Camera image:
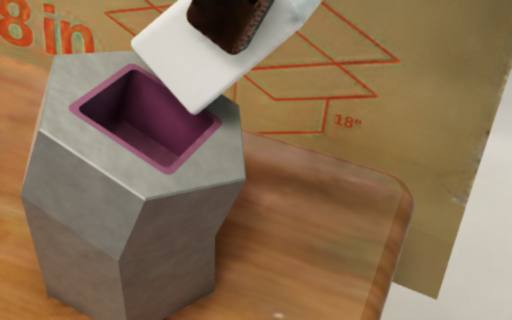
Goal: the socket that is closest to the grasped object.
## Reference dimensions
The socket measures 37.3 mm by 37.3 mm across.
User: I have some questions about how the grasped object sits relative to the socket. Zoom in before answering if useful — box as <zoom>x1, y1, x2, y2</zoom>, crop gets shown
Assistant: <zoom>30, 0, 290, 260</zoom>
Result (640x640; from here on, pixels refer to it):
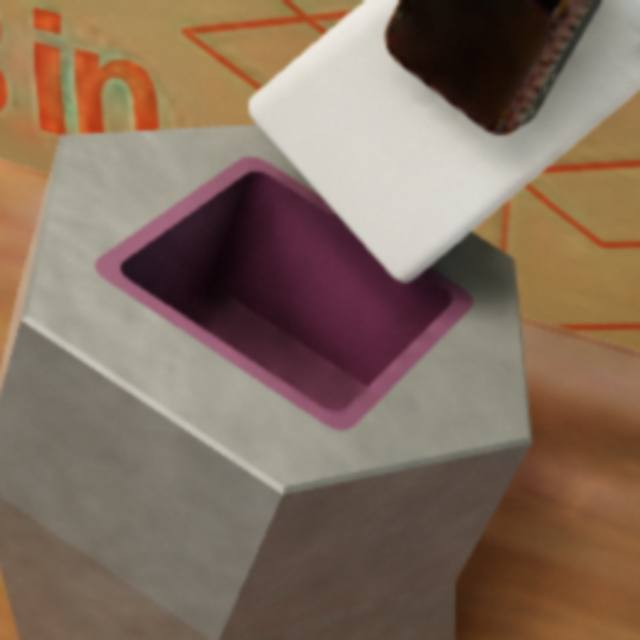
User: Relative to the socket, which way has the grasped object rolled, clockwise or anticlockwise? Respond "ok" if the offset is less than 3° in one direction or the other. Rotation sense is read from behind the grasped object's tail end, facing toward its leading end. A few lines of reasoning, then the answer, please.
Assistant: Across its leading end, its midline runs from (297, 58) to (450, 234)
Matched to the socket, that would run from (301, 55) to (447, 237)
So it's rolled about 4° anticlockwise
Final answer: anticlockwise
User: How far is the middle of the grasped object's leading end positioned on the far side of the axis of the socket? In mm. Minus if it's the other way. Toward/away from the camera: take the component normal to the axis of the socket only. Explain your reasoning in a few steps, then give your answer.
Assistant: Leading end at (375, 147), socket at (294, 283)
Gap along the axis ≈ 10.5 mm
Pushed straight in, it lands at (353, 200)
Its miss has a component of 99.8 px further from the camera
Scale that way ≈ 3.98 px/mm
Offset = 99.8 / 3.98 = 25.1 mm
Final answer: 25.1
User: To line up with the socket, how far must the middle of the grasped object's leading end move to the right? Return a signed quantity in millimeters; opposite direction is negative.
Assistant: -3.4
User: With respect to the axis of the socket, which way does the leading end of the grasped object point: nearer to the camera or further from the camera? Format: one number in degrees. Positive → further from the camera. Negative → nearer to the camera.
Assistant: 10
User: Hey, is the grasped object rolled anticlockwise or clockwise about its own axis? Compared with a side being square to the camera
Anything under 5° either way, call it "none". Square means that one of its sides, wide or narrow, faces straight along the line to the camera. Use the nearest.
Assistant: none
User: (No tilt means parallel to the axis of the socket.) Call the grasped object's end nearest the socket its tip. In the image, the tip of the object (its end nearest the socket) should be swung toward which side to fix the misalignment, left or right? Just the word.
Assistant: right
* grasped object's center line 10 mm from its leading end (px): (415, 114)
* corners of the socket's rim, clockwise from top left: (112, 269), (256, 166), (458, 297), (337, 417)
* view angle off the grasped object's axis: 51°
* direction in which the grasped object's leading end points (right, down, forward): [-0.67, 0.40, 0.63]
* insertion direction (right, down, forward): [-0.38, 0.69, 0.61]
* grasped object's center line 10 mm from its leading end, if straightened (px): (396, 95)
